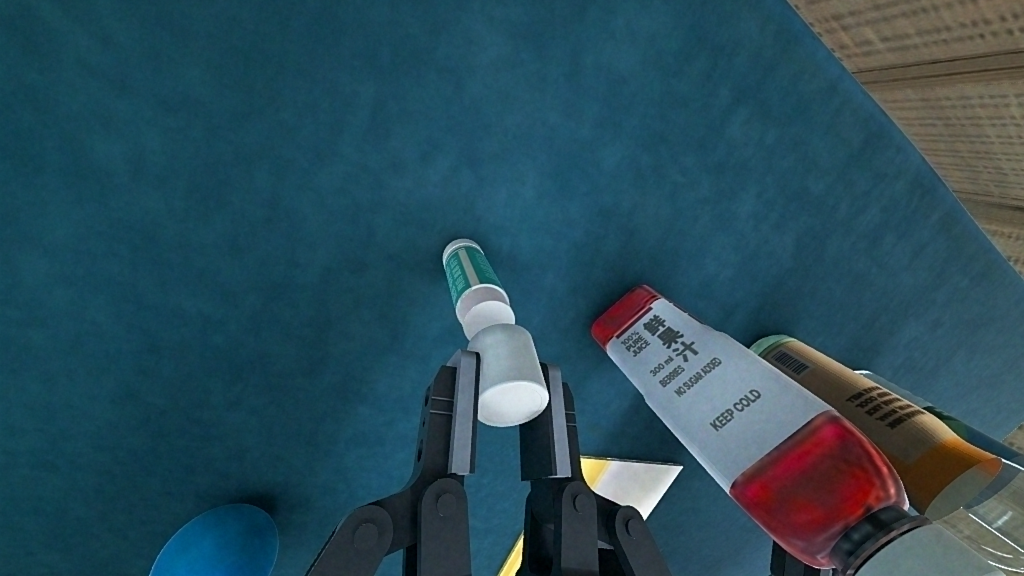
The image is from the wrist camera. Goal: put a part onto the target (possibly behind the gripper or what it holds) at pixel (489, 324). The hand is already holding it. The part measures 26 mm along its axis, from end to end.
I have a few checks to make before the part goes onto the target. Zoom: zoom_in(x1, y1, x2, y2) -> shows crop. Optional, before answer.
zoom_in(420, 250, 590, 420)
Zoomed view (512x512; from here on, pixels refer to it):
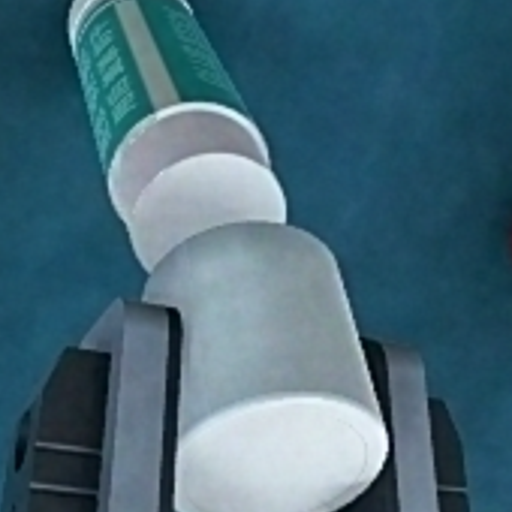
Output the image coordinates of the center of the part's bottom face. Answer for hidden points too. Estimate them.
(241, 291)
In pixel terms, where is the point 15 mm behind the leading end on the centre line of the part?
(260, 388)
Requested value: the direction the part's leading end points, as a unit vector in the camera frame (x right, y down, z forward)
[-0.17, -0.62, 0.77]
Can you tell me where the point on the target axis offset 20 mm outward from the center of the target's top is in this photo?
(243, 306)
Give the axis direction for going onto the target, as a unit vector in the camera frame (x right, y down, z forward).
[-0.26, -0.41, 0.88]
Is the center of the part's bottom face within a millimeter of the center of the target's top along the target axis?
no
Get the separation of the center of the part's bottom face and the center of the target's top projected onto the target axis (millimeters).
14 mm
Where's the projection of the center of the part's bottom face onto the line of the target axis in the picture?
(232, 280)
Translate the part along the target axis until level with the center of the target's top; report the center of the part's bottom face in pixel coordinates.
(218, 234)
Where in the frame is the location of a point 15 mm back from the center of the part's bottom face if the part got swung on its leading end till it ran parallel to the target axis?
(271, 364)
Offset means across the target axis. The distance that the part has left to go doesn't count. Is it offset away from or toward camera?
Away
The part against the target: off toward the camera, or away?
away
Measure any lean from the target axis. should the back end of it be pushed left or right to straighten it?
right
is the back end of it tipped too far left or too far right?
left
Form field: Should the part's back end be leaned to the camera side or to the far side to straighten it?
The back end should be leaned 12° to the camera side.
